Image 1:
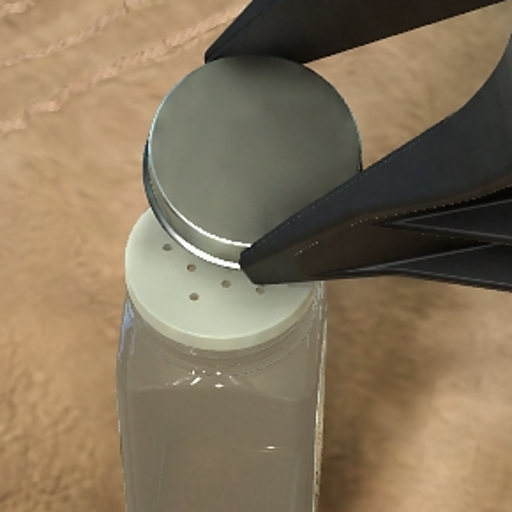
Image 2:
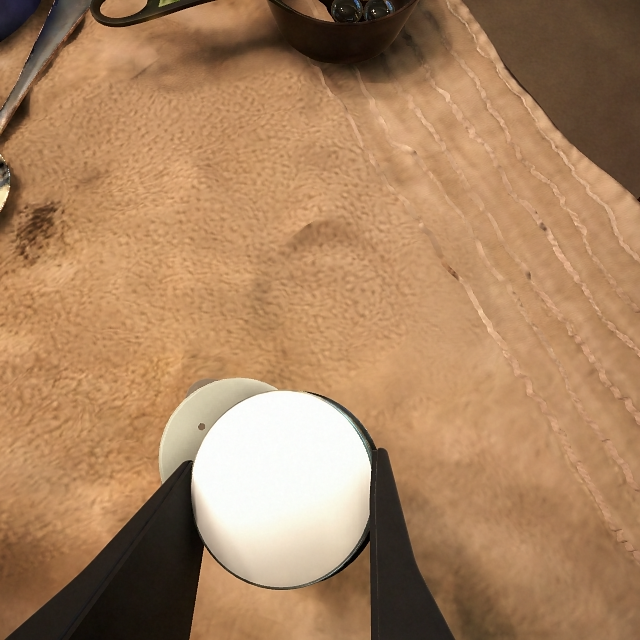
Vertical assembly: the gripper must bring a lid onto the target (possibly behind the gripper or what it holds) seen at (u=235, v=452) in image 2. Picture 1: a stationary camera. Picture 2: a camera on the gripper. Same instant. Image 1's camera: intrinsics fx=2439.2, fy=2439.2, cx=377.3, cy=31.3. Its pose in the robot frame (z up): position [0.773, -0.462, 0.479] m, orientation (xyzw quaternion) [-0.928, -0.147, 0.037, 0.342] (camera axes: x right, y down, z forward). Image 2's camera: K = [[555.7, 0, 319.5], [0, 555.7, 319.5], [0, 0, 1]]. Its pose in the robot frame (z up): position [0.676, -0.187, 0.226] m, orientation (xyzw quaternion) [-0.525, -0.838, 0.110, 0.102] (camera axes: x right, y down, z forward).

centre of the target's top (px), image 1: x=222, y=256
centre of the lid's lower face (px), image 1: x=252, y=169
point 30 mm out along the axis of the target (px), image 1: x=219, y=164
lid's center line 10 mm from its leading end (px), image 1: x=255, y=149
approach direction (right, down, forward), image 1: [-0.03, 0.64, 0.76]
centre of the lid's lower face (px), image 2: x=290, y=484
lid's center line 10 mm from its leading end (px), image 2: x=279, y=485
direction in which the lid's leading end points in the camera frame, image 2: [0.18, 0.26, 0.95]
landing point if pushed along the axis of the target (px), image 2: x=290, y=484
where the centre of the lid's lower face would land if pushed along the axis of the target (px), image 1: x=253, y=196
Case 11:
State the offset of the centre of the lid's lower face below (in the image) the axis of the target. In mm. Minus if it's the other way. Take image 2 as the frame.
7.7
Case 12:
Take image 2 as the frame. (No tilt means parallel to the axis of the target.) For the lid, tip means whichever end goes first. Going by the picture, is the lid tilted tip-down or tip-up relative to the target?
tip-up
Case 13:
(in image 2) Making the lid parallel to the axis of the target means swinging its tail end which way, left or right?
right
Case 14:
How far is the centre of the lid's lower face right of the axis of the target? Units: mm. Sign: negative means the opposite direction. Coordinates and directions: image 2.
13.8
